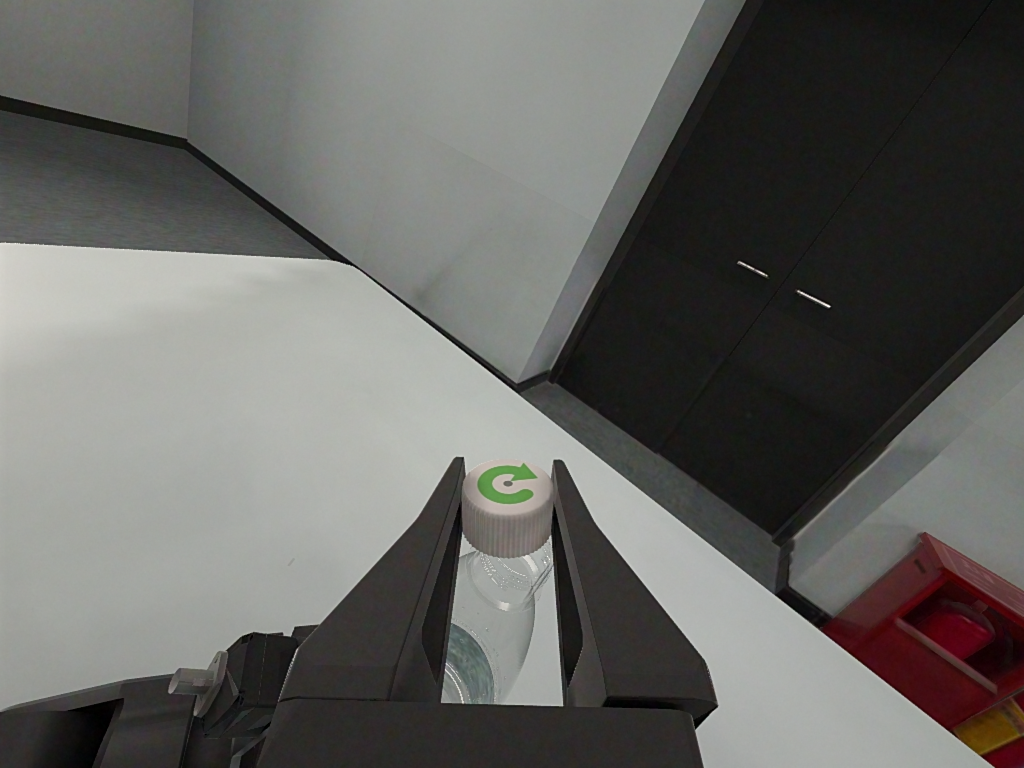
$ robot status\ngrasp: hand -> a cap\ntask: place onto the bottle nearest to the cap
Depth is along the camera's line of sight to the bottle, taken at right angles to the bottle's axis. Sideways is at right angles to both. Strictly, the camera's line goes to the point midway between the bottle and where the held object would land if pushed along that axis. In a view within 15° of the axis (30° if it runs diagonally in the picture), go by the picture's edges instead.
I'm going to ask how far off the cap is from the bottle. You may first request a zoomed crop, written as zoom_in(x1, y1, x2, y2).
zoom_in(360, 420, 580, 640)
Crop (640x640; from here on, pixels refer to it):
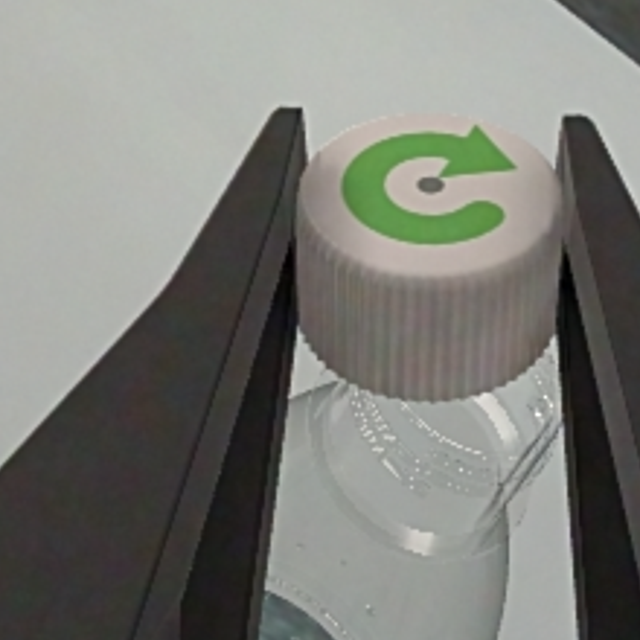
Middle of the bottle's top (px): (470, 363)
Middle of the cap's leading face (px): (427, 299)
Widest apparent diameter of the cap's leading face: 264 px
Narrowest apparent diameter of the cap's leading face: 189 px
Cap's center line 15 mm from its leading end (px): (430, 198)
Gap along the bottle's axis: 13.3 mm
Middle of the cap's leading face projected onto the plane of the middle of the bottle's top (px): (386, 370)

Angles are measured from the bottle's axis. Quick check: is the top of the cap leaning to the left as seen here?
Yes.

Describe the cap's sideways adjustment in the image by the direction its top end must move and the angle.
Right, 21°

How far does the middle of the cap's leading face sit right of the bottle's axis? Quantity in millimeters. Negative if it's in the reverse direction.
-8.6

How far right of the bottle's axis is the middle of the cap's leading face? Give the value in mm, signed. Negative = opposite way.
-8.6

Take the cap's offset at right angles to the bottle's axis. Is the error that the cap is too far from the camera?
No
